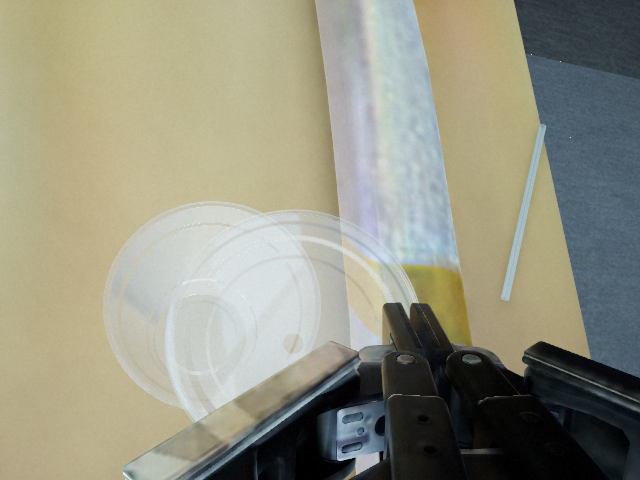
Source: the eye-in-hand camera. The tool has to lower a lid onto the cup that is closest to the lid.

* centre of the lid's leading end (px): [294, 338]
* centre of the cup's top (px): [219, 298]
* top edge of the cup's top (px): [226, 201]
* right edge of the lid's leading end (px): [422, 353]
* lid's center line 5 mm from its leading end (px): [293, 341]
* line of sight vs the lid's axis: 13.2°
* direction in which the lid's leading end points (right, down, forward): [0.00, -0.02, 1.00]
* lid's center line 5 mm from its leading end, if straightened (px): [298, 336]
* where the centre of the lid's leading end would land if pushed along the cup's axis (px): [277, 348]
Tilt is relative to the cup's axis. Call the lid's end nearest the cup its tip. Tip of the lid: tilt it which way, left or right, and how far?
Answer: 16.1° to the left
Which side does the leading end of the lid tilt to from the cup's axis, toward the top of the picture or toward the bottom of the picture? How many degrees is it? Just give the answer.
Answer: up, 21.6°
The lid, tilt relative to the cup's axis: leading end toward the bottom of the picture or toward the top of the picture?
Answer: up
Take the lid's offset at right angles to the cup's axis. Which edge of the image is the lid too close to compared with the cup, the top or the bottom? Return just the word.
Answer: bottom
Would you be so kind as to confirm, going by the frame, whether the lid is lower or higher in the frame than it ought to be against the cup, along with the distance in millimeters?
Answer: Lower, 19.9 mm
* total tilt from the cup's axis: 27.4°
